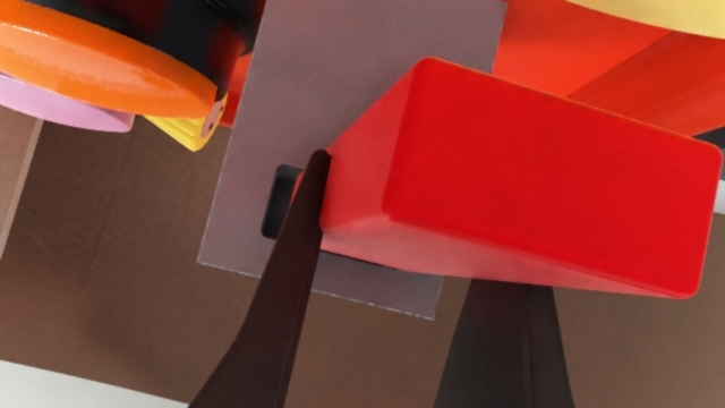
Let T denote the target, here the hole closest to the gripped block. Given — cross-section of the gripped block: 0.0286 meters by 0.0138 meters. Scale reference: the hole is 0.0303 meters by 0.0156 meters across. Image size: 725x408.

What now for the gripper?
Tilt the gripped block's back end 4.2° left, pivoting on its leading end. Move the gripped block 3.3 mm left and 1.4 mm up in the image. Then guide it straight in.
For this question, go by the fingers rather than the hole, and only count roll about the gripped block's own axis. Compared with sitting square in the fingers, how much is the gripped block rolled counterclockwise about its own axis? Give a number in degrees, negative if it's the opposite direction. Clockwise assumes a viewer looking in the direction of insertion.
-1.6
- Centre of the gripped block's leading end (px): [356, 223]
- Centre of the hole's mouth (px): [339, 217]
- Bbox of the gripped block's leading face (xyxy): [280, 172, 429, 273]
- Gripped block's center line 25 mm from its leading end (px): [384, 217]
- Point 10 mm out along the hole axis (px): [344, 214]
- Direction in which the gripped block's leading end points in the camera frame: [-0.20, 0.07, 0.98]
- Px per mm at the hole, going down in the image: 4.8
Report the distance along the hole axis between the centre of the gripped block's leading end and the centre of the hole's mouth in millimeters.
Can't tell exactly from nearly end-on: roughly 0 to 6 mm. A look from the side would settle it.
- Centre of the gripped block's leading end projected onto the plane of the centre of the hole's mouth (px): [355, 223]
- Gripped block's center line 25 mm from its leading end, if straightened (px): [373, 217]
